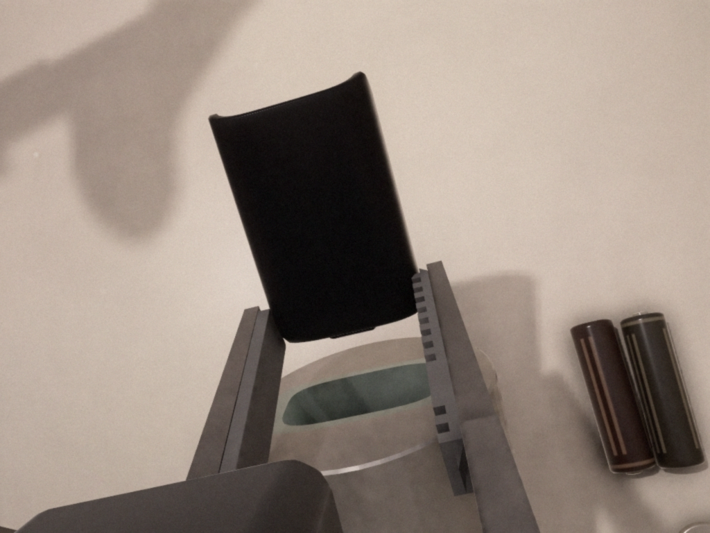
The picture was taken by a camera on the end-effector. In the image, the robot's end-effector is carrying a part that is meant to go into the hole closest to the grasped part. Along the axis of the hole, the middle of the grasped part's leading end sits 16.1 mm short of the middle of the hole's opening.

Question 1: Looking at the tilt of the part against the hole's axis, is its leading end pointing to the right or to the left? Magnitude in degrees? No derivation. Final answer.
0.3° right
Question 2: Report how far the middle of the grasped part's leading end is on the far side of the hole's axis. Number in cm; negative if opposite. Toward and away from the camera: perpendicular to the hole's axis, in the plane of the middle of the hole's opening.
+0.3
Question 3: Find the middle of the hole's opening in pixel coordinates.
(361, 392)
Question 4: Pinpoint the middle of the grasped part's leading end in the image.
(355, 325)
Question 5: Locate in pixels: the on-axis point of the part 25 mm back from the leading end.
(326, 227)
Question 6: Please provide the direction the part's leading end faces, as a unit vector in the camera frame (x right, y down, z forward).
[0.27, 0.93, 0.24]
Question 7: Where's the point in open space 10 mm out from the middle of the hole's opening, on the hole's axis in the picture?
(350, 355)
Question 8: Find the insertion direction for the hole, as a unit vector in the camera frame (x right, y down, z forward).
[0.26, 0.94, 0.23]
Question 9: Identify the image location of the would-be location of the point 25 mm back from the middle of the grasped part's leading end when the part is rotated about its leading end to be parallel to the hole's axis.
(327, 226)
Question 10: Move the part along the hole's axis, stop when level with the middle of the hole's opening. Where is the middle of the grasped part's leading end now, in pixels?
(372, 385)
